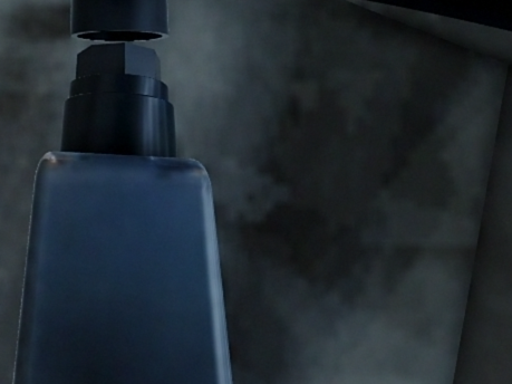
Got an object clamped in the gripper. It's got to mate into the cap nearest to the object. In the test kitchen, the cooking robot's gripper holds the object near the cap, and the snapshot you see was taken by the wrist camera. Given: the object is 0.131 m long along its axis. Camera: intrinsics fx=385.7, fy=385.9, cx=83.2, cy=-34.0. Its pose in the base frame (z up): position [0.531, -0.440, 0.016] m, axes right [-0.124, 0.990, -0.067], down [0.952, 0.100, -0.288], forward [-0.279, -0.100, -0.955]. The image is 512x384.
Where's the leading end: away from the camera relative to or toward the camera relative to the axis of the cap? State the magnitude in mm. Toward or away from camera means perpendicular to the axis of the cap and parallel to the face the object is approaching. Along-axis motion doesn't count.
Unclear from this view: probably between 4.0 mm toward and 9.0 mm away. A closer look or another angle would help.

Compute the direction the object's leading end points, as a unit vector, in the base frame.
[-0.96, -0.08, -0.26]

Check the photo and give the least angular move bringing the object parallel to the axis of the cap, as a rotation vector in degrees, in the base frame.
[-2, 15, 2]

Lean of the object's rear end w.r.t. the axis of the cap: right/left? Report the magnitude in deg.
1 degree left

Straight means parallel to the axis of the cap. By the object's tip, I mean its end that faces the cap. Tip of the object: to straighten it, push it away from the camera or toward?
Toward

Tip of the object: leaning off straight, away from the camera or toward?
Away

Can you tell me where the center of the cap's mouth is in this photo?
x=119, y=36

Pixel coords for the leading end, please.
x=118, y=57

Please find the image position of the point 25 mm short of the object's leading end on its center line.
x=118, y=148

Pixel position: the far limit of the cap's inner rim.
x=119, y=41

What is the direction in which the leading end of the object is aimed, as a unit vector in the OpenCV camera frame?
[0.05, -0.85, 0.53]

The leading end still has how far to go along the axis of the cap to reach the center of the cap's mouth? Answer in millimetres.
6.4 mm

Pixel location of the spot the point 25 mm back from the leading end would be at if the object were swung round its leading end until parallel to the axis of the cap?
x=120, y=147

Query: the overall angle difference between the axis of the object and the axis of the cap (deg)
15
